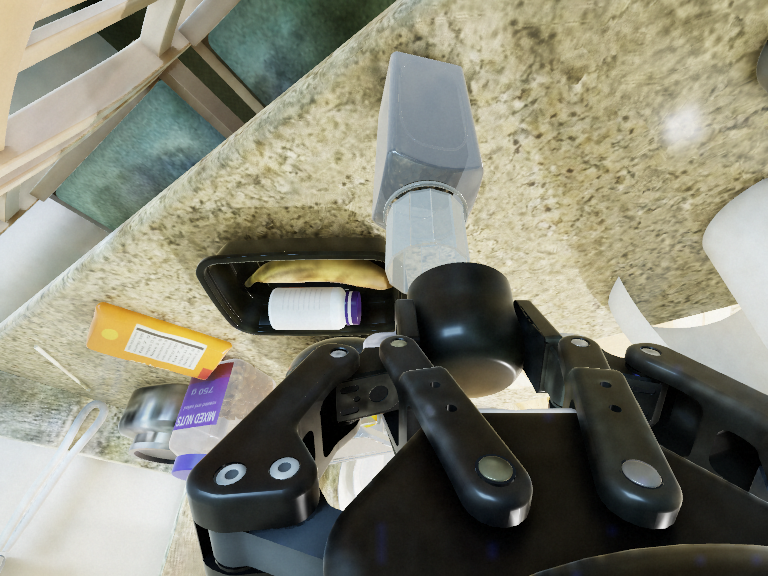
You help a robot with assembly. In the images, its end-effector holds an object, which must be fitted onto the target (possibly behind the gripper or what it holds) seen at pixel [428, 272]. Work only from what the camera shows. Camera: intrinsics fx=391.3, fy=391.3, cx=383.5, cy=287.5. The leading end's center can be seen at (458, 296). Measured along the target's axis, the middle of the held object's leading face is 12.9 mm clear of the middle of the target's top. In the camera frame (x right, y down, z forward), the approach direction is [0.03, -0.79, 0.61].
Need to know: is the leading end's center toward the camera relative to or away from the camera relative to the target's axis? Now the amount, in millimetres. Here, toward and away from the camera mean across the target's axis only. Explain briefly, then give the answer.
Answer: Leading end at (458, 296), target at (428, 272)
Gap along the axis ≈ 12.9 mm
Pushed straight on, it lands at (455, 274)
Its miss has a component of 4.3 px away from the camera
Scale that way ≈ 1.34 px/mm
Offset = 4.3 / 1.34 = 3.2 mm
So: Away, 3.2 mm
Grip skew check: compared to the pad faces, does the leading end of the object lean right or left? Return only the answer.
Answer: Right
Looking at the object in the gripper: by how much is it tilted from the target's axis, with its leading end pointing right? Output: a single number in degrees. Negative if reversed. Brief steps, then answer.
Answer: Leading end at (458, 296)
30 mm back along its center line: (463, 355)
If it were straight, that would be at (464, 355)
The difference has a component of 0.8 px left
At about 2.5 px/mm, that's 0.8 / 2.5 = 0.3 mm
Its back end leans asin(0.3 / 30) = 1° that way, so its leading end points right
So: 1
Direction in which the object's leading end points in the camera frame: [0.04, -0.79, 0.61]
